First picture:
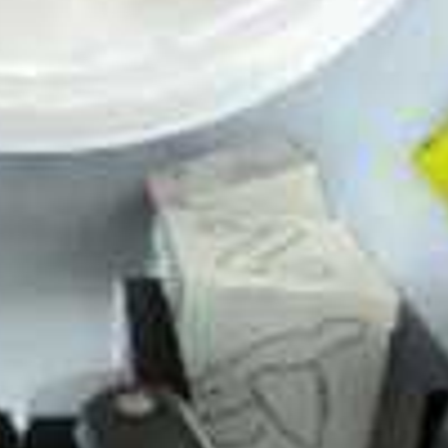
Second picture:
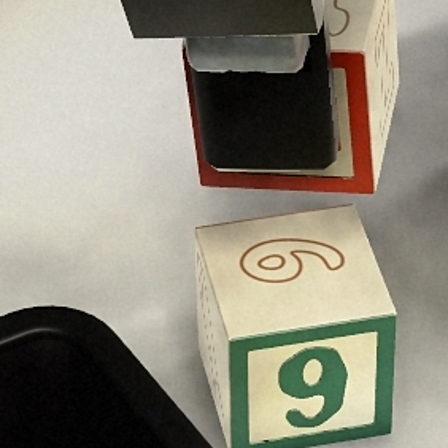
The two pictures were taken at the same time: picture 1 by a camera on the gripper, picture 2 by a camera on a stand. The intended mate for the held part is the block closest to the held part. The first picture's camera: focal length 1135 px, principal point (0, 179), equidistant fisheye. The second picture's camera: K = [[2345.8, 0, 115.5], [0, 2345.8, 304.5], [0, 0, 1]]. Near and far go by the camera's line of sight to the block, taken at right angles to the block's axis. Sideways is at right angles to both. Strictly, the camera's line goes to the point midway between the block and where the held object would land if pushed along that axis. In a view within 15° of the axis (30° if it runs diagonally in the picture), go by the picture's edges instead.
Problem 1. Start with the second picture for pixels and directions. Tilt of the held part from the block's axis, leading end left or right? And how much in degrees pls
Right, 5 degrees
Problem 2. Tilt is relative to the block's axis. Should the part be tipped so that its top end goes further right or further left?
right
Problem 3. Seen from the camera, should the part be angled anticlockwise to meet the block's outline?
Yes
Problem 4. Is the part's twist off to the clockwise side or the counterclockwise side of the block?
clockwise
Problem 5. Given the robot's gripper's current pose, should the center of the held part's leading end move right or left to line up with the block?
Left
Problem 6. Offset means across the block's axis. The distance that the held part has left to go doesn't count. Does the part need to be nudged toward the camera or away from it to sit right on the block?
Toward it
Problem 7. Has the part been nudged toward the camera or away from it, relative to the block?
Away from it
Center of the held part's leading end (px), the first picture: (240, 302)
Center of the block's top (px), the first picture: (258, 261)
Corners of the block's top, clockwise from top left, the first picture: (153, 210), (318, 159), (356, 310), (198, 360)
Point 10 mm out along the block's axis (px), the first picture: (268, 278)
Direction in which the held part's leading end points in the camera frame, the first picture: [0.02, -0.30, 0.95]
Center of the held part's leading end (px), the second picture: (301, 132)
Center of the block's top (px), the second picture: (293, 269)
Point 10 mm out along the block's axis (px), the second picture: (293, 225)
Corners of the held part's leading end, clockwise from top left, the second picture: (232, 74), (400, 80), (375, 195), (199, 187)
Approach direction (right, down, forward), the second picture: [0.05, 0.74, 0.68]
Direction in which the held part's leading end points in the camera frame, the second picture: [0.13, 0.72, 0.68]
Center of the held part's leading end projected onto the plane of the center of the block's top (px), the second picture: (301, 242)
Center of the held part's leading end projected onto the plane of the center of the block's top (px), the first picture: (218, 257)
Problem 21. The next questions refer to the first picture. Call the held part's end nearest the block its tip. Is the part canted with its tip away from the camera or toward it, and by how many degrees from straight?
Tip toward the camera, 5°
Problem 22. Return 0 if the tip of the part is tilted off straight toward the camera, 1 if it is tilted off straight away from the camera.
0
